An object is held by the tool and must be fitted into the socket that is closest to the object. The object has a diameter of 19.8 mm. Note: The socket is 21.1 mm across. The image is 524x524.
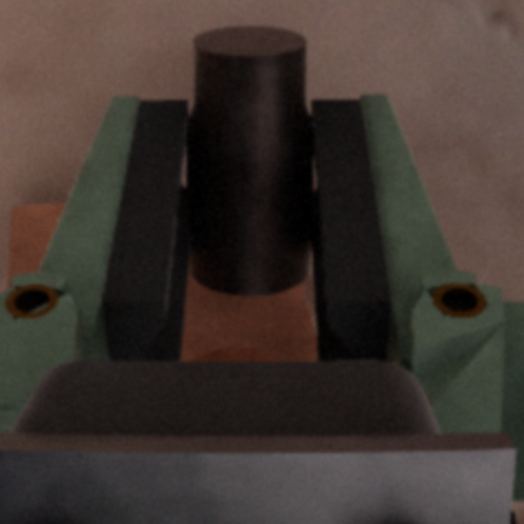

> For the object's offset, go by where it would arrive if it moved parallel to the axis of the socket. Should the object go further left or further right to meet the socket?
left
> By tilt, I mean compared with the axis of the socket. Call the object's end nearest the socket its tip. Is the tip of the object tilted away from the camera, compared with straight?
No
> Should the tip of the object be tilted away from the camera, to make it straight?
Yes
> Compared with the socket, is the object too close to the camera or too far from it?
Too close
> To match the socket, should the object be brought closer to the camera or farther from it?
Farther
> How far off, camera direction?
1.8 mm too close to the camera.
